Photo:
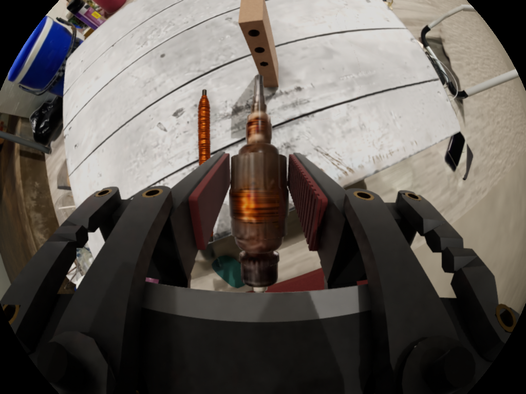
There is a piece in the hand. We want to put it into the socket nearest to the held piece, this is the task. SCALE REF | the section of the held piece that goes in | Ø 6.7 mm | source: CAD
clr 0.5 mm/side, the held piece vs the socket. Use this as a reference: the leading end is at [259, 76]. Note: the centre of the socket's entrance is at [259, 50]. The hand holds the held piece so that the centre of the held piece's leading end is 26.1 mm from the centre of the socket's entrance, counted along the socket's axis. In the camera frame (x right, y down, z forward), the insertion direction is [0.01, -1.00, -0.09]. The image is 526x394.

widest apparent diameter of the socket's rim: 10 px
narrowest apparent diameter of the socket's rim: 6 px
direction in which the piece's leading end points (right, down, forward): [0.00, -1.00, -0.01]
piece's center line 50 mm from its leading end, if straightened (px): [257, 144]
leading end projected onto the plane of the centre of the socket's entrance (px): [259, 48]

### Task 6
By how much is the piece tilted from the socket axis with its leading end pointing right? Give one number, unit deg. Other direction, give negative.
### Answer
-0.7

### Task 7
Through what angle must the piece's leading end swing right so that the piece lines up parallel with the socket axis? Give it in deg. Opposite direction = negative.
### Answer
0.7

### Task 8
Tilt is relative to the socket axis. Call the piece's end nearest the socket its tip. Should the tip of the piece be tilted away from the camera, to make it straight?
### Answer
No

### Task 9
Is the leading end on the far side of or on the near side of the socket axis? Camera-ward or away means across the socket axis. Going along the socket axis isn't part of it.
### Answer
near side
